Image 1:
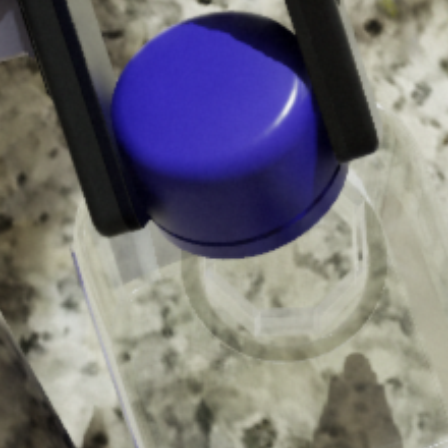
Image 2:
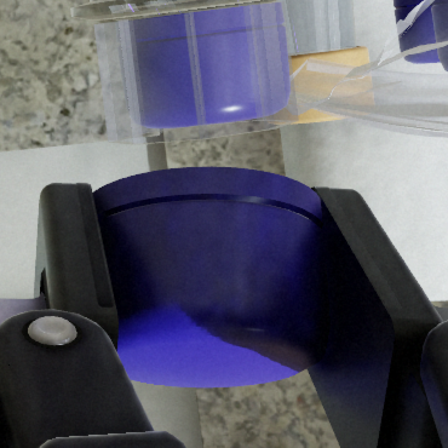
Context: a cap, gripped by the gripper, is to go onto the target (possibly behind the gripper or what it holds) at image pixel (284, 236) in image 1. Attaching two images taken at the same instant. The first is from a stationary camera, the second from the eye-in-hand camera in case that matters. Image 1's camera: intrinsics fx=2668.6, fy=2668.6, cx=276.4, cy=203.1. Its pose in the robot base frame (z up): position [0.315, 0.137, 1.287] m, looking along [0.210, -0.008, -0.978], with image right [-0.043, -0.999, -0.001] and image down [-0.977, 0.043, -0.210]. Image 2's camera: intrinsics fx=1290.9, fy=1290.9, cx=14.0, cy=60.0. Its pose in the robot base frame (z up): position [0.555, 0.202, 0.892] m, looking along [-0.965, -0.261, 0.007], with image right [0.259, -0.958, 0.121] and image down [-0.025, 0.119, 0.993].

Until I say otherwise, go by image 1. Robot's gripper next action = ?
Tilt the cap's rear end 15 deg to the right and 23 deg toward the bottom of the picture, pivoting on its leading end. Move the cap 5 mm to the right and 8 mm toward the bottom of the picture. Then guide it straight on.
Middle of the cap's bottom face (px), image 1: (246, 170)
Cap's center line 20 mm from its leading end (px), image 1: (206, 86)
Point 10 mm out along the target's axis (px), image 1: (284, 222)
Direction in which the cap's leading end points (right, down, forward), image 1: [0.26, 0.57, 0.78]
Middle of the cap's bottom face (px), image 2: (199, 210)
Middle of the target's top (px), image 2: (202, 131)
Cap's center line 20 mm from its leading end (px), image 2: (206, 365)
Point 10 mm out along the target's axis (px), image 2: (211, 204)
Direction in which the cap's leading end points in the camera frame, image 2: [0.02, -0.89, 0.45]
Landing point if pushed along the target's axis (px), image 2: (191, 138)
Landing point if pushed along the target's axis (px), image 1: (247, 184)

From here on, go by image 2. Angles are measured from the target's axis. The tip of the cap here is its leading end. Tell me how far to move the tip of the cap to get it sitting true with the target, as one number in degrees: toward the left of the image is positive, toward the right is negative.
4°

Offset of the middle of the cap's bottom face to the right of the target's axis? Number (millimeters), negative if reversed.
-2

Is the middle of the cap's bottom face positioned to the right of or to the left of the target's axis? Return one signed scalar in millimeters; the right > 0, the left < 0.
-2

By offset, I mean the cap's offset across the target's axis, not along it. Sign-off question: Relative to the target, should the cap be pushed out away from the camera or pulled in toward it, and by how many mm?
Out away from the camera, 9 mm
